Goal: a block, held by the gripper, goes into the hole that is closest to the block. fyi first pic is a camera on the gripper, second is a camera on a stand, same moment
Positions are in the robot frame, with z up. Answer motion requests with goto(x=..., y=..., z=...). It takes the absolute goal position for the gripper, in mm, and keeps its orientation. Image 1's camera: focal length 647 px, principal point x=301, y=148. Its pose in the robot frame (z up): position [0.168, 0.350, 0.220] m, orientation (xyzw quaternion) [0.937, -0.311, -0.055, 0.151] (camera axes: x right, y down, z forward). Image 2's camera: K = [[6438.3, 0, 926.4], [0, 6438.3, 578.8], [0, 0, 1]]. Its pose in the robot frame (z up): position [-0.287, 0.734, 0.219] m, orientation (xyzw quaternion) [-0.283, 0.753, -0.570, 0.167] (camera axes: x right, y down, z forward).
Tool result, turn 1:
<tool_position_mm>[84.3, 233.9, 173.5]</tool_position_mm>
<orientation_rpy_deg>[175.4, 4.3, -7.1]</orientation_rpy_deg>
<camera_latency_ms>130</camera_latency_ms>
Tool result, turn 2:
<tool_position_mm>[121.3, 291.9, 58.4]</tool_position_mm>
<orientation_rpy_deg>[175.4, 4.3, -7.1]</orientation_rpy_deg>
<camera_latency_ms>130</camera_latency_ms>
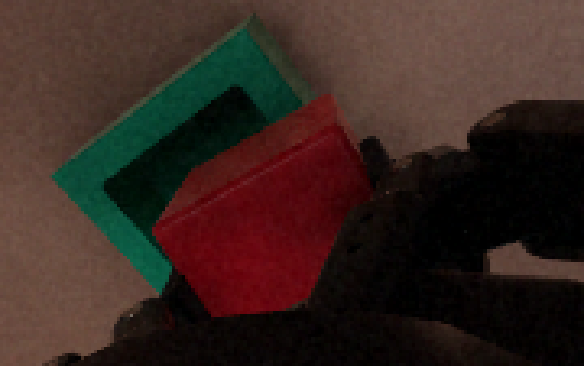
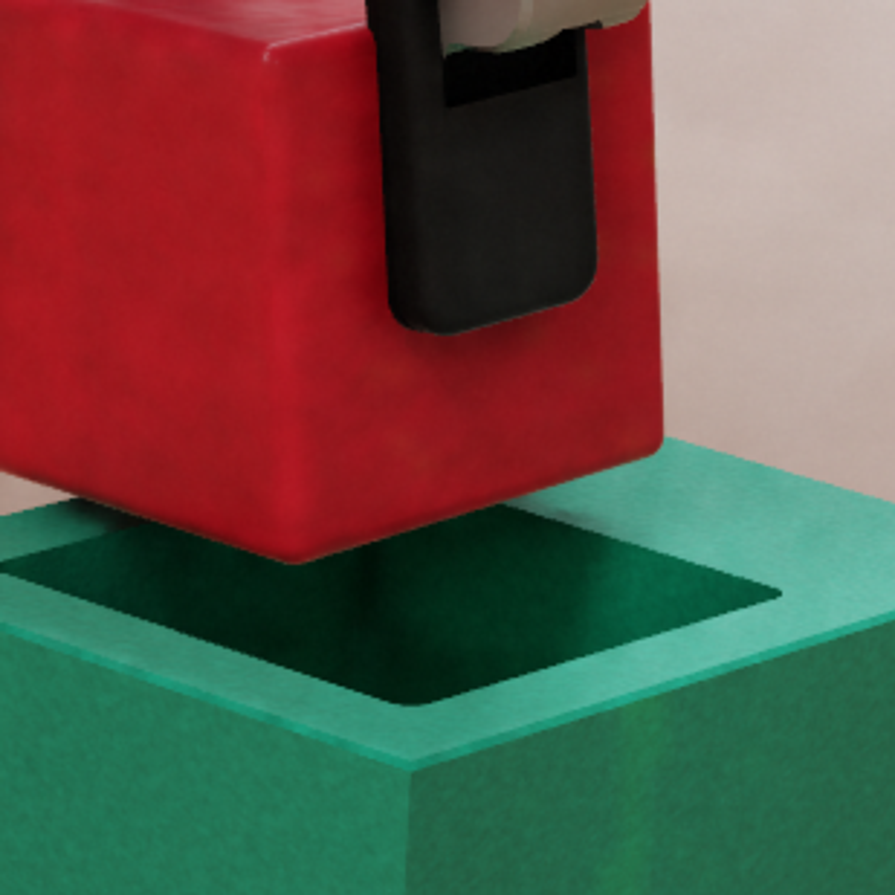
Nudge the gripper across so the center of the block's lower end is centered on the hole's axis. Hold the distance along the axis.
goto(x=100.9, y=303.7, z=58.4)

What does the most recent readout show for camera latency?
130 ms

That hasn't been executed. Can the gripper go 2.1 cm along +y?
goto(x=121.3, y=312.9, z=58.4)

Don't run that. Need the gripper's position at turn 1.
[84.3, 233.9, 173.5]
